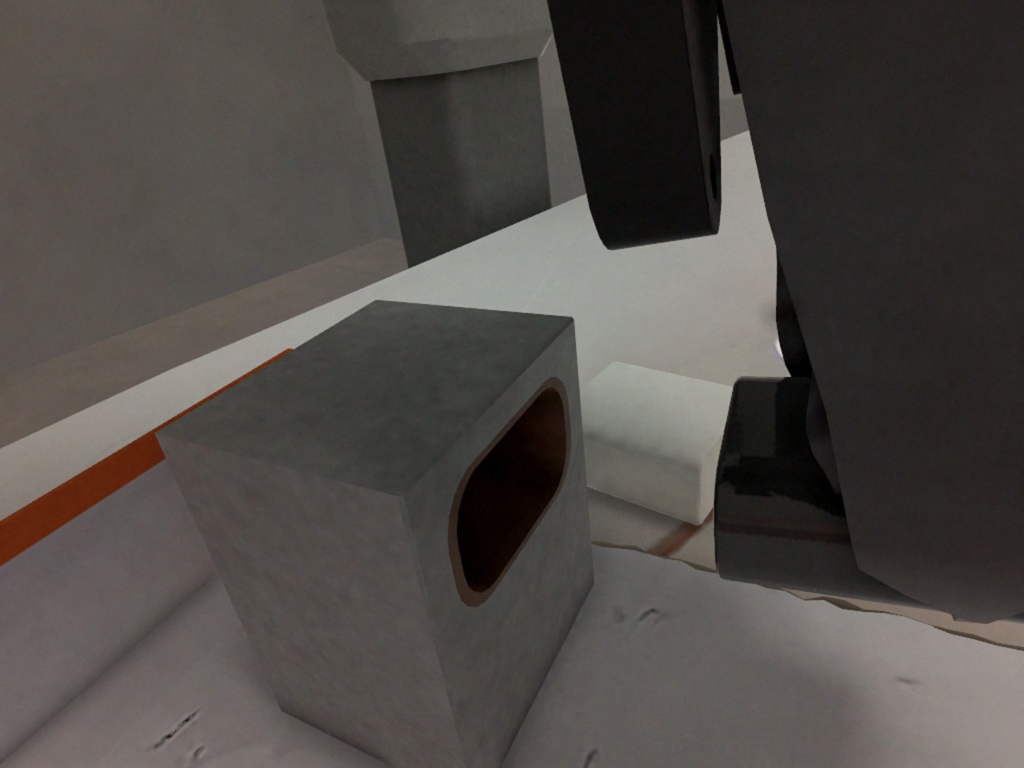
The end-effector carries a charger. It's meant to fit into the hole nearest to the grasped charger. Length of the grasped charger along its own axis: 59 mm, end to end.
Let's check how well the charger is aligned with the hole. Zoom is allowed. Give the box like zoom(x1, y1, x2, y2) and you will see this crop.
zoom(380, 180, 880, 680)
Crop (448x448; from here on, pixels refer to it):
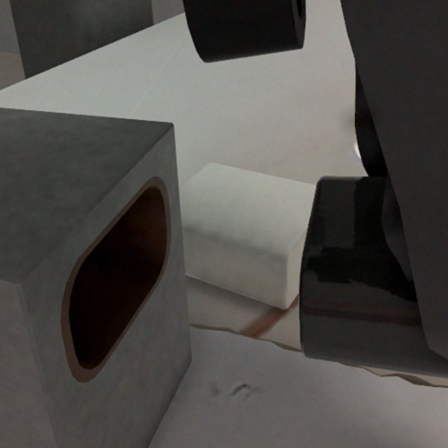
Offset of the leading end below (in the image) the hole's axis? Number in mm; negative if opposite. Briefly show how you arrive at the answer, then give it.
Leading end at [310, 258], hole at [125, 271]
Gap along the axis ≈ 32.4 mm
Pushed straight in, it lands at [142, 228]
Its miss has a component of 45.9 px up in the image
Scale that way ≈ 5.14 px/mm
Offset = 45.9 / 5.14 = 8.9 mm
So: -8.9
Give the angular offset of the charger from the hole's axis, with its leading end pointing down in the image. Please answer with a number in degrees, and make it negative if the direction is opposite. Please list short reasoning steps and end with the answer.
Leading end at [310, 258]
10 mm back along its center line: [373, 264]
If it were straight, that would be at [373, 270]
The difference has a component of 6.4 px up in the image
At about 6.02 px/mm, that's 6.4 / 6.02 = 1.1 mm
Its rear end leans asin(1.1 / 10) = 6° that way, so its leading end points down in the image
So: 6
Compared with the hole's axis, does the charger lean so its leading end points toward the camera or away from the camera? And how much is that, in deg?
Toward, 2°
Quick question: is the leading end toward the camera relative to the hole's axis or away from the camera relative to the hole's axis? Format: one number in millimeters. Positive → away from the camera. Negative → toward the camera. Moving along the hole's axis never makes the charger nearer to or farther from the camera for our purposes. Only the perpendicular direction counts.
4.1
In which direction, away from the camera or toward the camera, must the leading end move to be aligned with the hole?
Toward
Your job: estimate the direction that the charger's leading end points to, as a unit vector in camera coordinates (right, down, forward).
[-0.91, -0.03, 0.41]
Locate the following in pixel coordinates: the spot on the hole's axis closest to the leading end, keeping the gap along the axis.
[299, 310]
